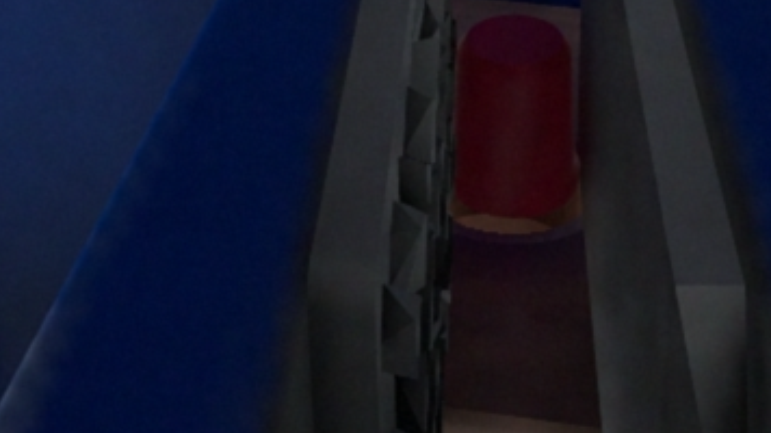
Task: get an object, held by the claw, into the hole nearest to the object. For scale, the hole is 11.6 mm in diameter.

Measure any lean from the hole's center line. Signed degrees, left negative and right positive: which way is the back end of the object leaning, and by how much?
-3°

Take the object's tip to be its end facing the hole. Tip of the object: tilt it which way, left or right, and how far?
3° to the left

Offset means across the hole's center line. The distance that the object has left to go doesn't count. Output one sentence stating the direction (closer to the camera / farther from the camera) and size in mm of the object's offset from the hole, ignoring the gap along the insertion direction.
The object is 7.9 mm closer to the camera.

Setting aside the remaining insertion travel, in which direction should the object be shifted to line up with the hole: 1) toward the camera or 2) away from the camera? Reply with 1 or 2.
2

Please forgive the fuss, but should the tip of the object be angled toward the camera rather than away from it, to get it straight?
Yes

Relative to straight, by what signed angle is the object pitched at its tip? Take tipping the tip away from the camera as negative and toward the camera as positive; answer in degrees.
-5°
